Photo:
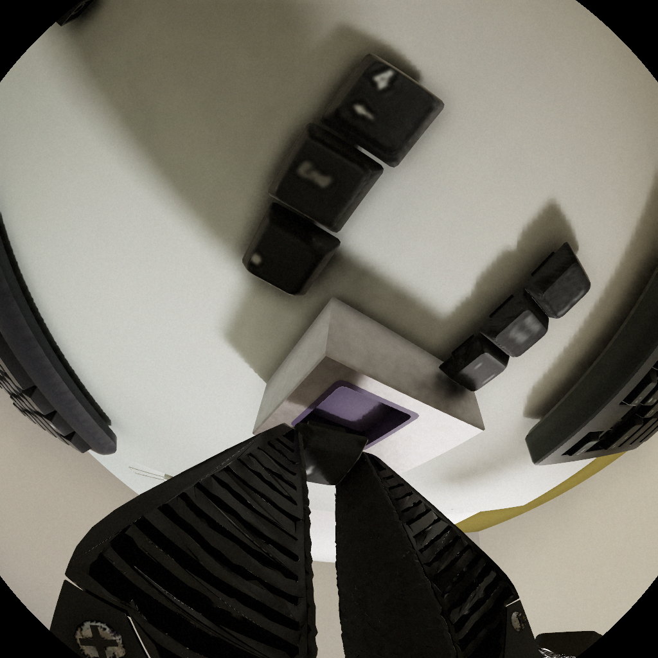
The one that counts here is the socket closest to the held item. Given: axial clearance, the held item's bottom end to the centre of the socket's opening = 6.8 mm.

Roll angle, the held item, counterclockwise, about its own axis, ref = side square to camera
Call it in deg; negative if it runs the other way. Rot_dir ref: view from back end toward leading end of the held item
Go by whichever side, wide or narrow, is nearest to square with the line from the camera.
-21.3
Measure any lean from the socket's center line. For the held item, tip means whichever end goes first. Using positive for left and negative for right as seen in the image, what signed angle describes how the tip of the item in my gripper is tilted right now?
7.0°
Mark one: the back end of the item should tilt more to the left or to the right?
left
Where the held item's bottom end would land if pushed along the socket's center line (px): [323, 415]
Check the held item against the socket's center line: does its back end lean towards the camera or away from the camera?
Towards
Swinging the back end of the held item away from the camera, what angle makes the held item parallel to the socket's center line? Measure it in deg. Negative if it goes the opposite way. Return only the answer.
12.0
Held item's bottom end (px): [320, 436]
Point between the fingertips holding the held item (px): [319, 446]
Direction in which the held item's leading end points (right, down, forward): [-0.04, -0.46, 0.89]
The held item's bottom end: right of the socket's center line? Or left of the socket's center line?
Left
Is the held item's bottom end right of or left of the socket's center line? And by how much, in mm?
8 mm left
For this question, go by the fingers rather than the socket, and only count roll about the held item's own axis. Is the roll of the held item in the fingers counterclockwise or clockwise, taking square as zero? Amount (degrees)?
9.9° counterclockwise
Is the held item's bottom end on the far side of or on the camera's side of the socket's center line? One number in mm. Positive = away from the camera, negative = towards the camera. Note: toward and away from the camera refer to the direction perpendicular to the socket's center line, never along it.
-2
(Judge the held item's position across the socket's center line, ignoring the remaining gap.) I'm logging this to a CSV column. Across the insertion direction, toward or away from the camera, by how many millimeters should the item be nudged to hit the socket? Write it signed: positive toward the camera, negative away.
-2
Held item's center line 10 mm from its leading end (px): [321, 467]
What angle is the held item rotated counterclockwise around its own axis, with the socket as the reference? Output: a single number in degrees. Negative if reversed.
10.6
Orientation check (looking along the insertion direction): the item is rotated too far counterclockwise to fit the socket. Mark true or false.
True
